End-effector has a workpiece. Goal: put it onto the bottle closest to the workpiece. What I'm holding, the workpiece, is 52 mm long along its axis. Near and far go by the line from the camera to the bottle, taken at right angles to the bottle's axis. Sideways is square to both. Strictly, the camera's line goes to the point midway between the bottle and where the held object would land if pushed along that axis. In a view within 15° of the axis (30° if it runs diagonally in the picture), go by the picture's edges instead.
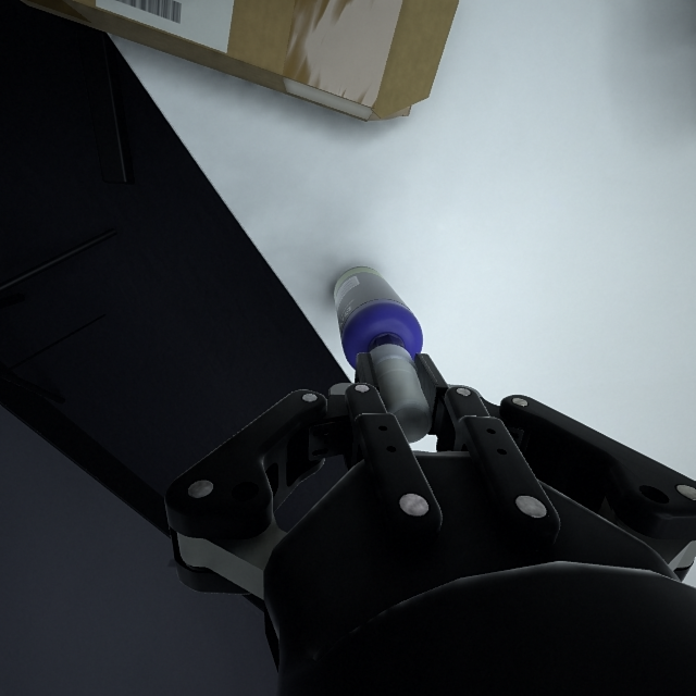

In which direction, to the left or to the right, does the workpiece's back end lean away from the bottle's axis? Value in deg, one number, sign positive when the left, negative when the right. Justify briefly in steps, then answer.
Leading end at (387, 366)
50 mm back along its center line: (407, 422)
If it were straight, that would be at (411, 424)
The difference has a component of 2.6 px to the left
At about 2.69 px/mm, that's 2.6 / 2.69 = 1.0 mm
Its back end leans asin(1.0 / 50) = 1° that way, so its leading end points to the right
Answer: +1

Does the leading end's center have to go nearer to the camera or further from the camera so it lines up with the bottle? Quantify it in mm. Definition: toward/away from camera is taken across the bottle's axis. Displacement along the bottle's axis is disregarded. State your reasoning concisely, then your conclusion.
Leading end at (387, 366), bottle at (390, 357)
Gap along the axis ≈ 16.6 mm
Pushed straight on, it lands at (382, 353)
Its miss has a component of 6.8 px nearer to the camera
Scale that way ≈ 1.66 px/mm
Offset = 6.8 / 1.66 = 4.1 mm
Answer: 4.1 mm further

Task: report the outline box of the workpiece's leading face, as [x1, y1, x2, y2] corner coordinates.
[362, 343, 412, 389]

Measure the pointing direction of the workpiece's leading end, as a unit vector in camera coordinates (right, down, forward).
[-0.05, -0.37, 0.93]

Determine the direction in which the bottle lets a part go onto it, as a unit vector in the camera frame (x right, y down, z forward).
[-0.07, -0.38, 0.92]
